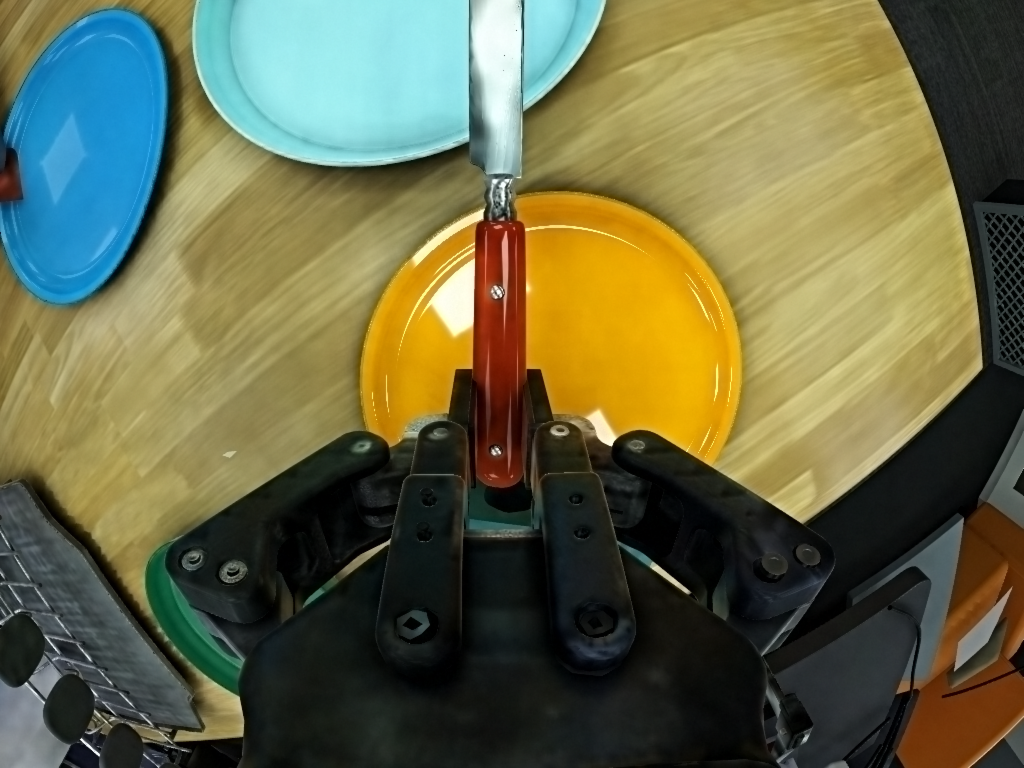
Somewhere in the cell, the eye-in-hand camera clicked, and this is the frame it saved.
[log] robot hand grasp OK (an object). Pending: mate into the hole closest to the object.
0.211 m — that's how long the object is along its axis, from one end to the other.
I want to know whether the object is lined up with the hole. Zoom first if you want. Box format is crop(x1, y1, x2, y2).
crop(400, 360, 620, 580)
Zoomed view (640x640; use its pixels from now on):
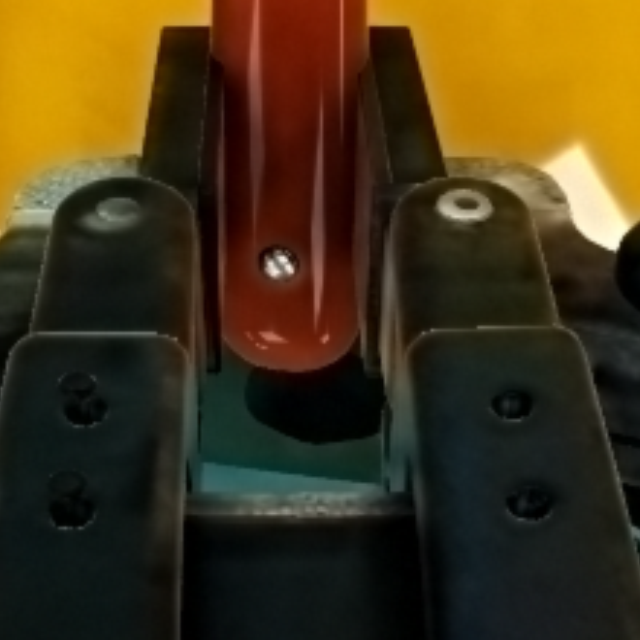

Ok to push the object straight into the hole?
No. Swing the object's back end 16 degrees towards the camera, pivoting on its leading end. Shift the object 3.9 mm right. Then guide it straight in.
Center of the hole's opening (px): [321, 394]
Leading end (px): [289, 361]
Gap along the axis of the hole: 6.0 mm
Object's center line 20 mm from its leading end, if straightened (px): [287, 240]
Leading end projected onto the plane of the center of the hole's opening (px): [289, 394]
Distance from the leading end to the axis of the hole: 3.9 mm
